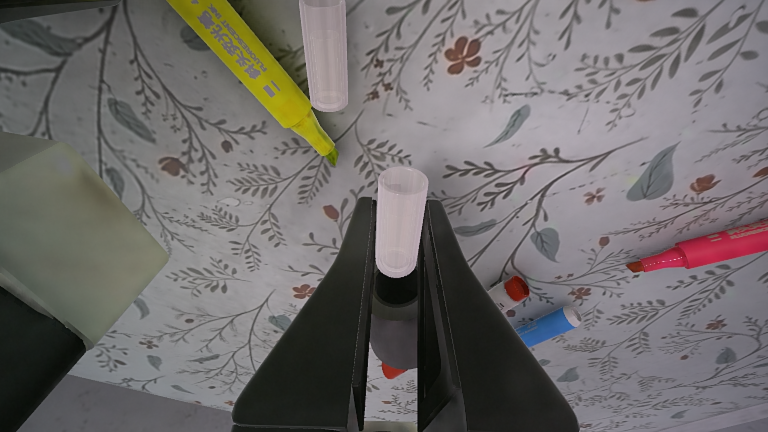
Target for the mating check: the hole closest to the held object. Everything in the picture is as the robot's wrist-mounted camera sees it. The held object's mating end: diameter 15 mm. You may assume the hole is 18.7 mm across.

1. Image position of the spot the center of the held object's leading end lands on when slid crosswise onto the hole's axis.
x=395, y=262
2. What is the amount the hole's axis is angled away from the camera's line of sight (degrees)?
35.7 deg
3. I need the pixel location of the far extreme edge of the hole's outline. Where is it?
x=395, y=264
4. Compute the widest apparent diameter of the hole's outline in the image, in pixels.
48 px
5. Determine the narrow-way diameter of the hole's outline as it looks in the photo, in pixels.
40 px
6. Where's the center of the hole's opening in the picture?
x=398, y=283
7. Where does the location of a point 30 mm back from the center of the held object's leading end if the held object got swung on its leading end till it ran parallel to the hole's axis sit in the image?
x=387, y=201
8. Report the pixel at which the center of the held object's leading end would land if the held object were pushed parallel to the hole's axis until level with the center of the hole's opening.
x=398, y=282
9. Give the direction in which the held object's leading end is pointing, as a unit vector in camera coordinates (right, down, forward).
[-0.04, 0.76, 0.65]
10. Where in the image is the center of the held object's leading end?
x=395, y=262
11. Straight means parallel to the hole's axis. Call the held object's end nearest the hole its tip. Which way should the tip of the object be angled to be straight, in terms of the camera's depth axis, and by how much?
Away from the camera, 3.5°
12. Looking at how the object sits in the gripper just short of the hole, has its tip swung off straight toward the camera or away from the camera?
Its tip has swung 3.5° toward the camera.
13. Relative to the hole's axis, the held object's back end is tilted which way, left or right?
right
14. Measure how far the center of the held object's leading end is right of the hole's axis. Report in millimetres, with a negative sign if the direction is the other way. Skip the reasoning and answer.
0.2
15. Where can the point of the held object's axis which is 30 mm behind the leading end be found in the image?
x=401, y=196
